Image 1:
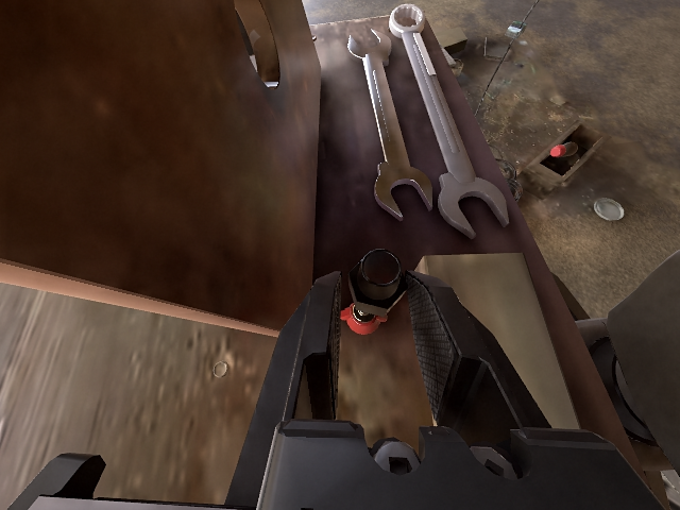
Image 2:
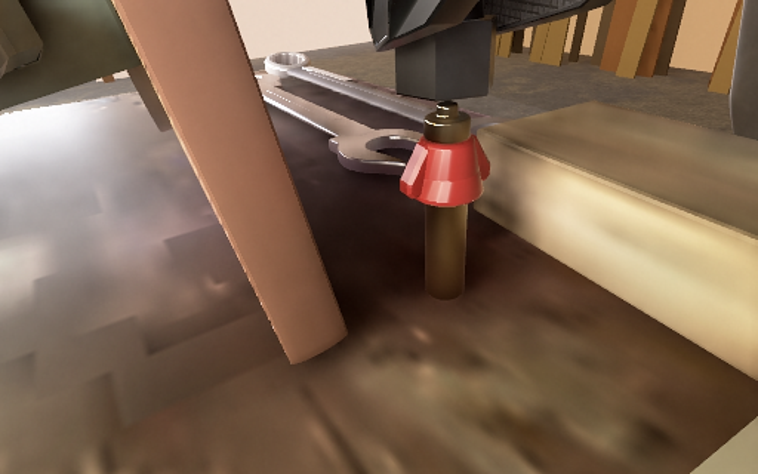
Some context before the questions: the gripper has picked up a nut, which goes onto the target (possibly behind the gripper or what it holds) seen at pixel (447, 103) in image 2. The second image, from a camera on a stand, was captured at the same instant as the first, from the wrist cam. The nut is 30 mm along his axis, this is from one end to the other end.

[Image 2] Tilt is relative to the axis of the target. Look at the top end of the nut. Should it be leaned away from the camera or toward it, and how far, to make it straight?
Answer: Toward the camera, 1.9 degrees
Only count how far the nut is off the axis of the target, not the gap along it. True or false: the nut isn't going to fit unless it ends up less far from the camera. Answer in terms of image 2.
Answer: True
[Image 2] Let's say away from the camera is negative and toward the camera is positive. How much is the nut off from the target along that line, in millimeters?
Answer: -9 mm
